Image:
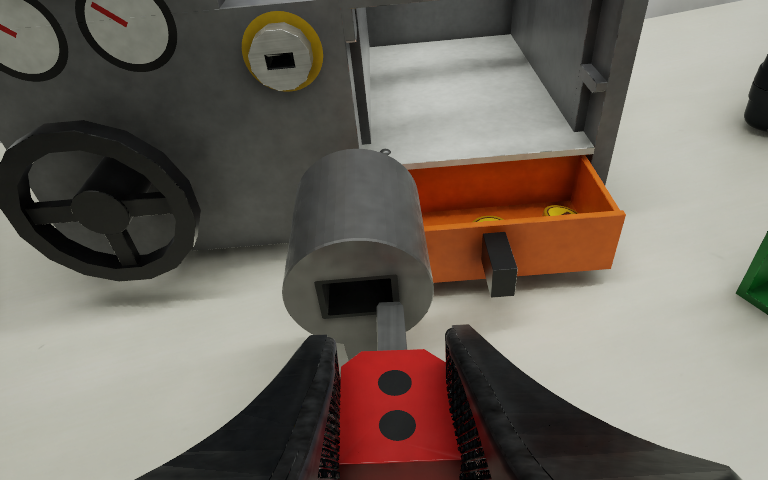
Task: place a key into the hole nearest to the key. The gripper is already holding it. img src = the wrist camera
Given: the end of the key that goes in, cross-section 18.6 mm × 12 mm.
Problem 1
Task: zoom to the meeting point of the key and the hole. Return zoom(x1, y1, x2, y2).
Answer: zoom(230, 140, 570, 480)
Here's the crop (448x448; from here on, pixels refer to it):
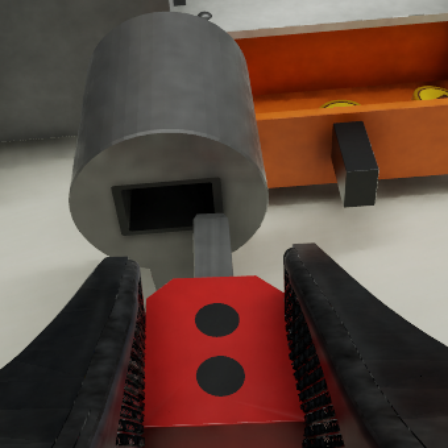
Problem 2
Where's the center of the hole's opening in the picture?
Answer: x=169, y=207
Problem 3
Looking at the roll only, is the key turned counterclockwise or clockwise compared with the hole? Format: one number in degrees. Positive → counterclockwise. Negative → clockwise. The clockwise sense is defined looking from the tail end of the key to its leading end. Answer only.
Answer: -3
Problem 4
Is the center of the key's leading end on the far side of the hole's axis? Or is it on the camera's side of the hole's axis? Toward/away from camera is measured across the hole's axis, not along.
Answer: Far side
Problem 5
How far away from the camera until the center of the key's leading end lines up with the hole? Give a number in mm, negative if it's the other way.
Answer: -1.5
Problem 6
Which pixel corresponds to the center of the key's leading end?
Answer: x=210, y=215
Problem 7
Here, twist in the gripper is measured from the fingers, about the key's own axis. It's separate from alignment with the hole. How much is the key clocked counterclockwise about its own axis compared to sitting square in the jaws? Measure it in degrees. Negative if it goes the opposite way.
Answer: -2
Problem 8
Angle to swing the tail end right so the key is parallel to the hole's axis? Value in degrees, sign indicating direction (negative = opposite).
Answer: 1
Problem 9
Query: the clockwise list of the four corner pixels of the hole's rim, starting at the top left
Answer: x=120, y=189, x=211, y=182, x=215, y=224, x=129, y=231
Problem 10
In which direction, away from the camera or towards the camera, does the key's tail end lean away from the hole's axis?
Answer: Towards
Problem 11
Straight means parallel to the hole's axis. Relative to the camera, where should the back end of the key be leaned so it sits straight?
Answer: Away from the camera
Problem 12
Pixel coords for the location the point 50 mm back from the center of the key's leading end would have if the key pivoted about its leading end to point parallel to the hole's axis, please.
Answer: x=225, y=427
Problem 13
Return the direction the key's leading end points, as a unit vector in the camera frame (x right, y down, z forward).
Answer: [-0.03, -0.53, 0.85]
